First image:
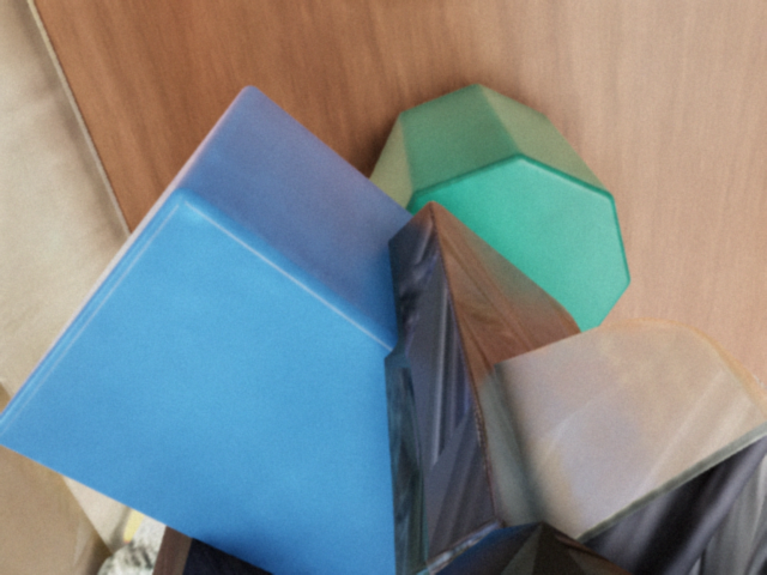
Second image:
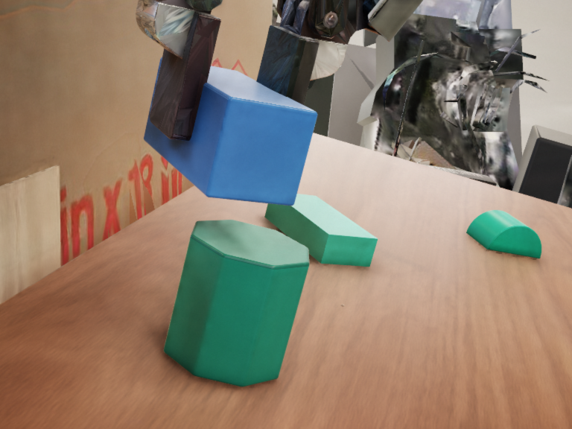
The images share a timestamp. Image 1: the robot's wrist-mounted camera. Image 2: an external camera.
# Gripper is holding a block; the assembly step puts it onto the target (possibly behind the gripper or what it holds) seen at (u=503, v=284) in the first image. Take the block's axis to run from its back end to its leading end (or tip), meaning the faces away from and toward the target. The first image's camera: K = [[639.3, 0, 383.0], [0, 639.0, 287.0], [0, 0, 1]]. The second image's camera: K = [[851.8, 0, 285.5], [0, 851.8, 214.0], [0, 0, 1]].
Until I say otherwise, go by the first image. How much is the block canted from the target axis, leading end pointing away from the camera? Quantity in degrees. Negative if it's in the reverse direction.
0.3
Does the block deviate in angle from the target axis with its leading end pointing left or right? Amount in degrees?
right, 0.5 degrees
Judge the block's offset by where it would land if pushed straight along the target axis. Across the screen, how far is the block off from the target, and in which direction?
18.3 mm to the left
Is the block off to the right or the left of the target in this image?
The left
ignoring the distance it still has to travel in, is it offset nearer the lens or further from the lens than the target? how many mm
nearer the lens, 8.4 mm
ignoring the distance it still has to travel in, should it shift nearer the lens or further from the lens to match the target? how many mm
further from the lens, 8.4 mm
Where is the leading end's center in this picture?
(376,324)
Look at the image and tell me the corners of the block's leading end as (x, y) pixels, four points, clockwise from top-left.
(250,78), (612,376), (460,488), (107,265)
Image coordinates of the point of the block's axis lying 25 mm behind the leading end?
(380,477)
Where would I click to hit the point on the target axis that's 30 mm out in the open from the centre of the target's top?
(554,423)
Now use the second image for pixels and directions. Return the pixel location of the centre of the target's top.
(251,241)
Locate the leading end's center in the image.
(213,171)
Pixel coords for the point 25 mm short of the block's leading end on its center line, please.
(231,95)
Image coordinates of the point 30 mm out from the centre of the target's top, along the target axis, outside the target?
(275,149)
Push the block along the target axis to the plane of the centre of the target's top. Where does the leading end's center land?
(202,218)
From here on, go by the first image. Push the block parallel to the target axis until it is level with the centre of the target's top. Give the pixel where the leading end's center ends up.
(373,262)
